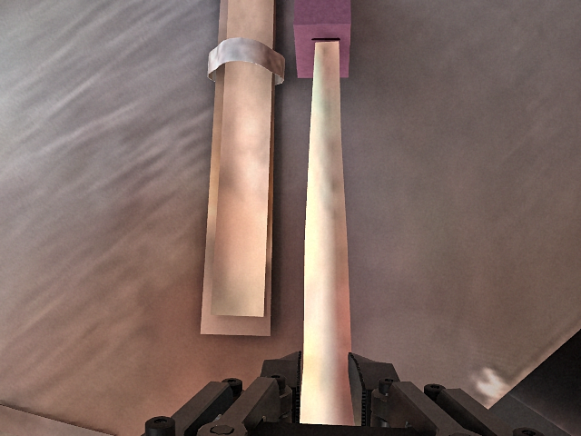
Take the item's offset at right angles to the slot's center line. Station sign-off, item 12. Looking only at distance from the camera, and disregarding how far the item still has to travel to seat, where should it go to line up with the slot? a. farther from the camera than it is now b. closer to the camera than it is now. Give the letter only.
a
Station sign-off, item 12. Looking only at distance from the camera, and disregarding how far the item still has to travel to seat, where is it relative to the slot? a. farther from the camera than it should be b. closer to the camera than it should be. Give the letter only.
b
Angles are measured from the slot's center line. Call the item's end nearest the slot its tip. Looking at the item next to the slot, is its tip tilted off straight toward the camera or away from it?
Its tip is tilted off toward the camera.
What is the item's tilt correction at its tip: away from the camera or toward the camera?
The tip needs 5° away from the camera.
